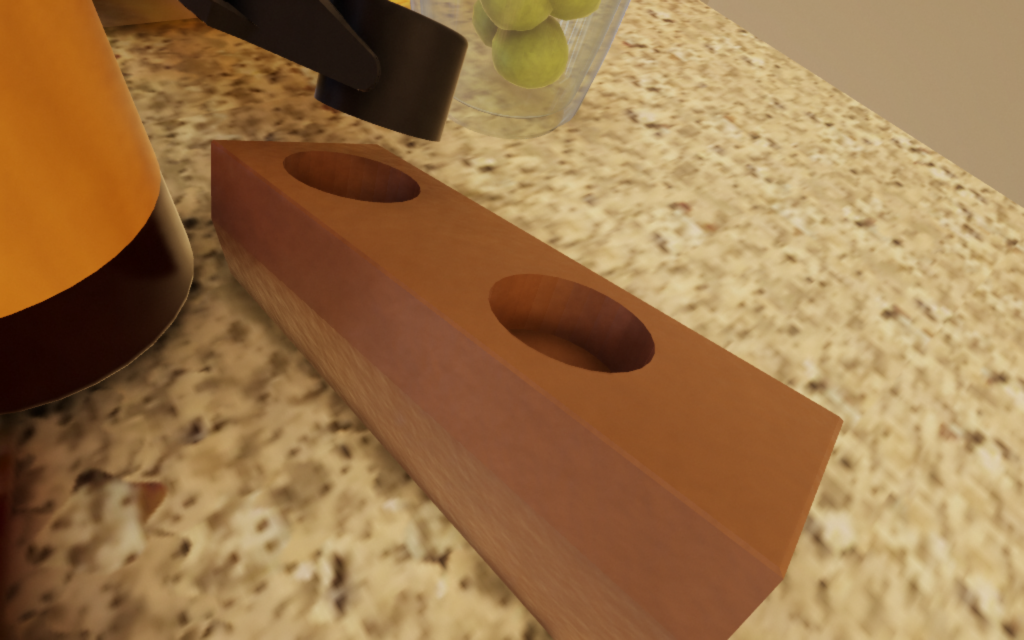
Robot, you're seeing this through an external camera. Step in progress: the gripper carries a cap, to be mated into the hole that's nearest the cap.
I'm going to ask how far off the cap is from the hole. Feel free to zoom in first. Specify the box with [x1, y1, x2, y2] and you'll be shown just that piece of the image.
[180, 30, 460, 310]
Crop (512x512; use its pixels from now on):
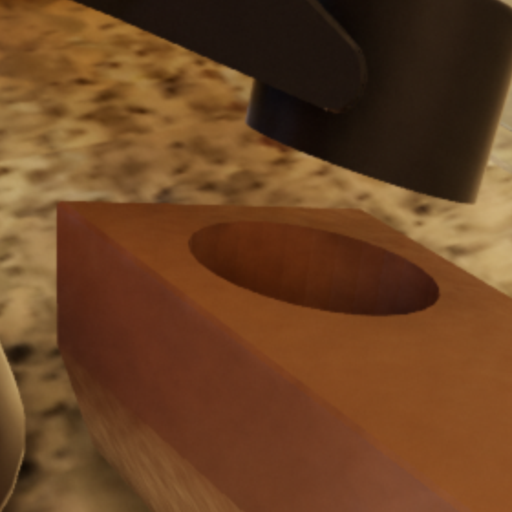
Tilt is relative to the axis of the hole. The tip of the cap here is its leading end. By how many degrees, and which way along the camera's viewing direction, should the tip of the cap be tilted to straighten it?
7° away from the camera
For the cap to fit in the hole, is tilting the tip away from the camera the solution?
Yes
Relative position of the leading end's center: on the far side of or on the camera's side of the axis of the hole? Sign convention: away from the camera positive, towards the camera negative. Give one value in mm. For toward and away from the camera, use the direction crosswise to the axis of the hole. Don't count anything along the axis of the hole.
4
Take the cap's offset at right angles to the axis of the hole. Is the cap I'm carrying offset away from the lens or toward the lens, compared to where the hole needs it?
It's offset away from the lens.
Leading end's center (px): [365, 162]
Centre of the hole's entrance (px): [319, 265]
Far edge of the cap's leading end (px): [364, 151]
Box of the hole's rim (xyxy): [189, 221, 439, 315]
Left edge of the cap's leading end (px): [245, 121]
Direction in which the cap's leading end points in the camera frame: [-0.34, 0.87, 0.35]
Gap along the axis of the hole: 14 mm
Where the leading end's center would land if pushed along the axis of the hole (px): [350, 263]
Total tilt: 9°
